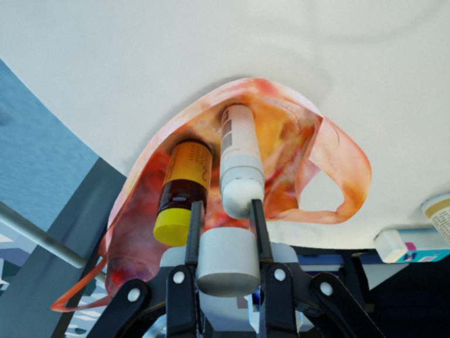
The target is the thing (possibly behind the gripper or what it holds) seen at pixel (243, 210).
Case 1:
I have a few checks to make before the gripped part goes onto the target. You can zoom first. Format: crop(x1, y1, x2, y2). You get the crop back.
crop(160, 180, 290, 310)
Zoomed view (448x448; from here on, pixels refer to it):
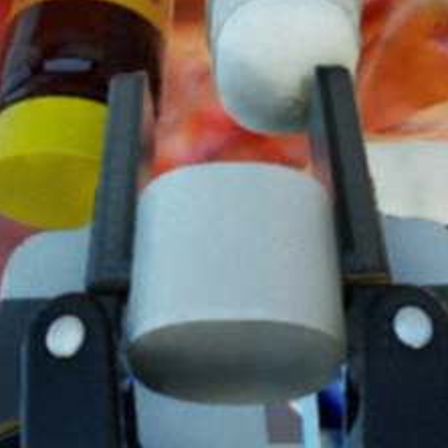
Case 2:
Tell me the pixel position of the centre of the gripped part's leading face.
[234, 227]
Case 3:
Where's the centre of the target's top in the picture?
[287, 106]
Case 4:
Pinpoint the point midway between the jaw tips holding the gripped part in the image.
[230, 96]
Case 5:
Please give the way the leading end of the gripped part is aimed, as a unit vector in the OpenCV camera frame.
[0.00, -0.71, 0.70]
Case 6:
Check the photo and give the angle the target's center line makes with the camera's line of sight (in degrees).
56 deg
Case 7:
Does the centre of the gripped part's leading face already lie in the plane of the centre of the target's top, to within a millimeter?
No
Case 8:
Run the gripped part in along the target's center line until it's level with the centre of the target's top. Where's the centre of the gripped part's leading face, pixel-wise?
[234, 112]
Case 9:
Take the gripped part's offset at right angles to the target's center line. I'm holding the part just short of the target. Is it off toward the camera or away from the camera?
It's off away from the camera.
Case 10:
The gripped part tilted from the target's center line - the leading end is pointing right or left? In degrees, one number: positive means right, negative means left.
0
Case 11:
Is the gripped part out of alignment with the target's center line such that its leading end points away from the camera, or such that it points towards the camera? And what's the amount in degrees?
Towards, 1 deg
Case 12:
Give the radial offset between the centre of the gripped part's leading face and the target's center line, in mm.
10.0 mm
